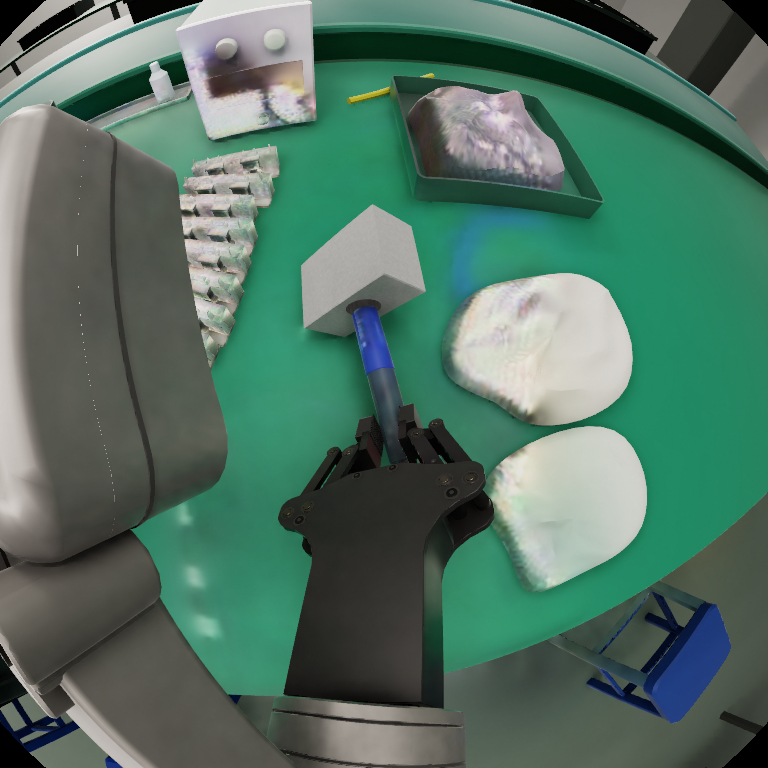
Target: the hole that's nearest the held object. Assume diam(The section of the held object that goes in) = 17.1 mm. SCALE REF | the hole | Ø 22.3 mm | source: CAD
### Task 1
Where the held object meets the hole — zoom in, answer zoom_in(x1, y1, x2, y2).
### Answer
zoom_in(270, 270, 420, 420)
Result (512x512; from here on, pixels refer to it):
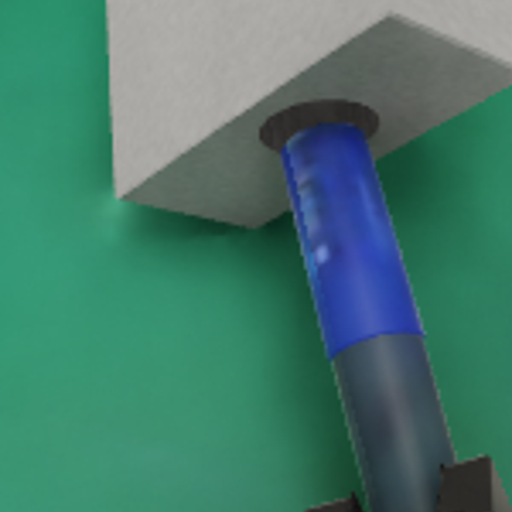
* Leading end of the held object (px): (322, 142)
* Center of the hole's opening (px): (319, 129)
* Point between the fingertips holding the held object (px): (414, 503)
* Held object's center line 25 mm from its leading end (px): (353, 261)
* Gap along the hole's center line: 1.2 mm
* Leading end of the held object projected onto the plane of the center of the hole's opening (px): (321, 136)
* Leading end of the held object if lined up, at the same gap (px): (320, 135)
